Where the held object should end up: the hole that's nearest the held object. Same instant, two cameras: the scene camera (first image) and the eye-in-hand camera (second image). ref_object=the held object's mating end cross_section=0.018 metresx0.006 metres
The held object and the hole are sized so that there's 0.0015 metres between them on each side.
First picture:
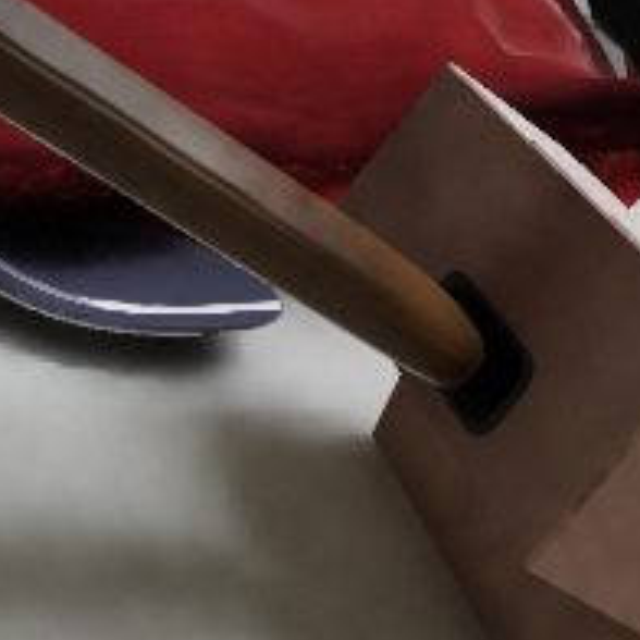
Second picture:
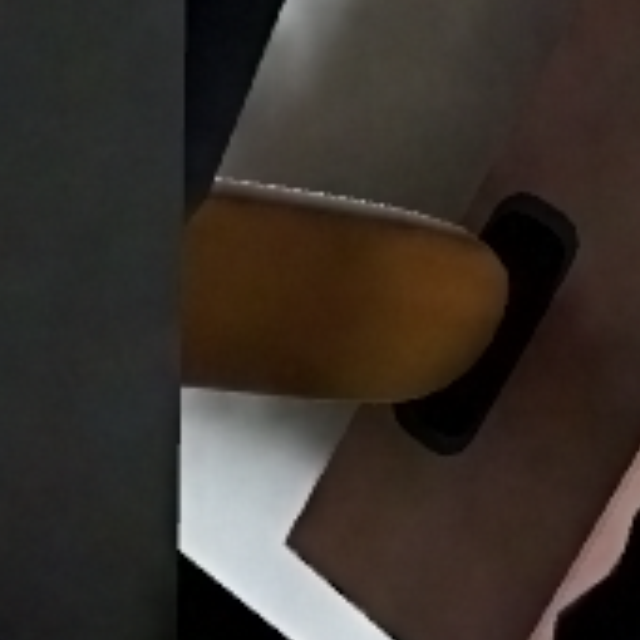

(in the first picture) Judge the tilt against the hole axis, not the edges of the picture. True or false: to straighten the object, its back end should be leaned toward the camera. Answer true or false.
false
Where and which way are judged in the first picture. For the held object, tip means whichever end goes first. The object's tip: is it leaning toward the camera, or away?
away
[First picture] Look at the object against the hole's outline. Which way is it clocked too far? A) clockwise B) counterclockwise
A
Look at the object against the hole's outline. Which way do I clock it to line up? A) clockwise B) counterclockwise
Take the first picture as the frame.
B
